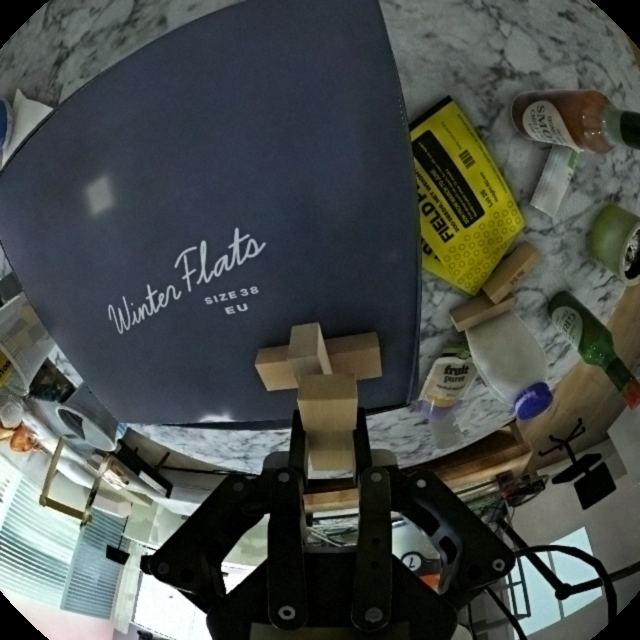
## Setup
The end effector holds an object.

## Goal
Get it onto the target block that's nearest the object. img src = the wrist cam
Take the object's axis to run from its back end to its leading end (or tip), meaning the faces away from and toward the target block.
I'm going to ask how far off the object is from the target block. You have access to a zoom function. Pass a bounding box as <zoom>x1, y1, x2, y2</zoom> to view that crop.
<zoom>230, 320, 400, 490</zoom>
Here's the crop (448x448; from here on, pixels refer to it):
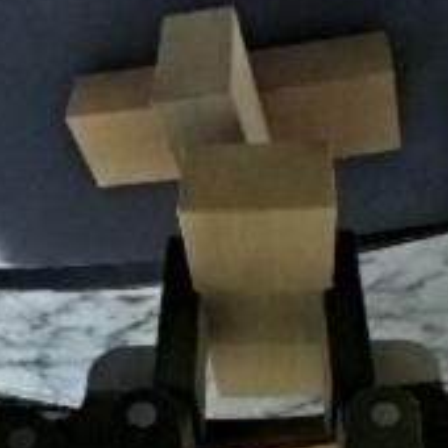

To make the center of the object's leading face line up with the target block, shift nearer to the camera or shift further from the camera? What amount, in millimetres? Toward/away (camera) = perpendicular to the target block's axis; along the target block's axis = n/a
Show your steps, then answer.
Leading end at (264,262), target block at (235,225)
Gap along the axis ≈ 6.5 mm
Pushed straight on, it lands at (264,237)
Its miss has a component of 12.4 px further from the camera
Scale that way ≈ 2.81 px/mm
Offset = 12.4 / 2.81 = 4.4 mm
Answer: 4.4 mm nearer

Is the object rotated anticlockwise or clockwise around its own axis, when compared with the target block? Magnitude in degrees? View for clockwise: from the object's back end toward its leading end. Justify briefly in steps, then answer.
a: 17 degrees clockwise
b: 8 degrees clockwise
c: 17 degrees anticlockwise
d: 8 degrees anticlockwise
Across its leading end, its midline runs from (203,264) to (326,260)
Matched to the target block, that would run from (205,269) to (325,255)
So it's rolled about 8° clockwise
Answer: b

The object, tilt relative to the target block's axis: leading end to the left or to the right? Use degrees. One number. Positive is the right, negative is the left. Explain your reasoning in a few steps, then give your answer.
Leading end at (264,262)
10 mm back along its center line: (265,303)
If it were straight, that would be at (265,303)
The difference has a component of 0.2 px to the right
At about 5.06 px/mm, that's 0.2 / 5.06 = 0.0 mm
Its back end leans asin(0.0 / 10) = 0° that way
Answer: 0
